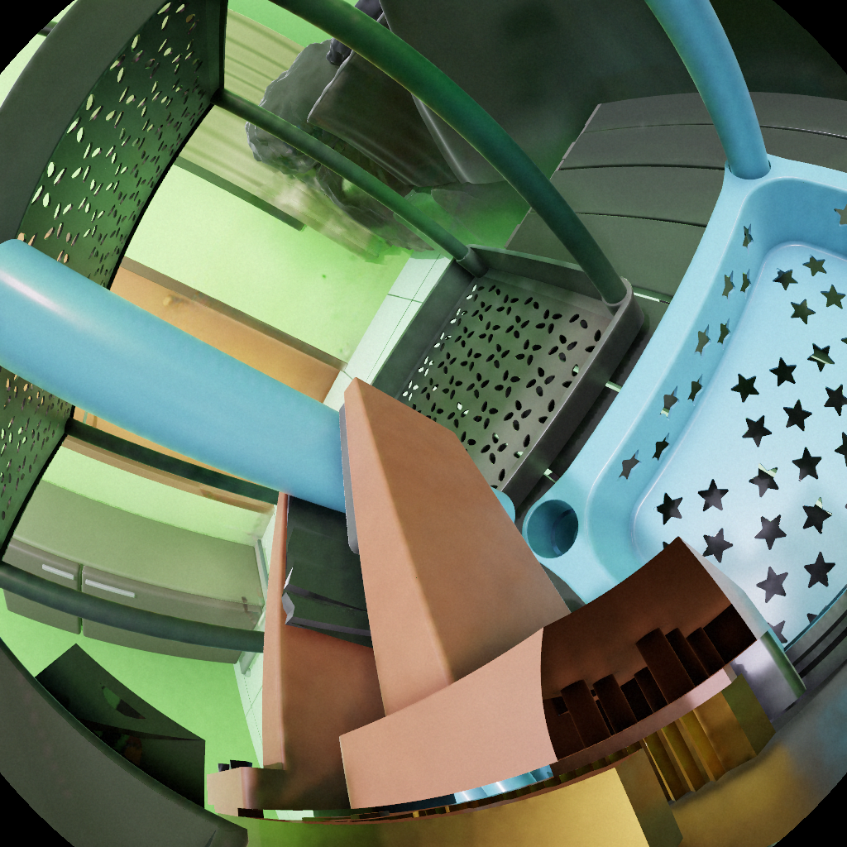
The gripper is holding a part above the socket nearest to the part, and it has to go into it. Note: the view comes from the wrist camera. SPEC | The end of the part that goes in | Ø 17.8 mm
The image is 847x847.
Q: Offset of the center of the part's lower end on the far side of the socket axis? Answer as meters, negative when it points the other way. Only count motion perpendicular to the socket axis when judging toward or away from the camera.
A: 0.0056

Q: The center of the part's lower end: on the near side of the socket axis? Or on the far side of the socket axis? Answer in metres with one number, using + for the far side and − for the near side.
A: 0.0056

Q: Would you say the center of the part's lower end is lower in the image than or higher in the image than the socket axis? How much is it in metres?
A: lower, 0.0022 m

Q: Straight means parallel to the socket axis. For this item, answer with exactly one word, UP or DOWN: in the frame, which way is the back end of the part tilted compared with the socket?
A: UP

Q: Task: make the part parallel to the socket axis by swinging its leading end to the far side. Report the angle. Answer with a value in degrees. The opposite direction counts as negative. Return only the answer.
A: 4

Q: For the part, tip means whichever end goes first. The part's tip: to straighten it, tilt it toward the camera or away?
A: Away, by 4°.
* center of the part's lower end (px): (492, 521)
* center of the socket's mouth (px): (551, 528)
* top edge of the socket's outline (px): (558, 499)
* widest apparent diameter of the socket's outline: 60 px
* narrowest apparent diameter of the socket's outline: 51 px
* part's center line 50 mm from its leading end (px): (338, 462)
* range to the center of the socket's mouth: 12.7 cm
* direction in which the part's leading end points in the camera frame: [0.75, 0.39, 0.54]
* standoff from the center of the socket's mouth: 0.0242 m
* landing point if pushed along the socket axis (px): (535, 531)
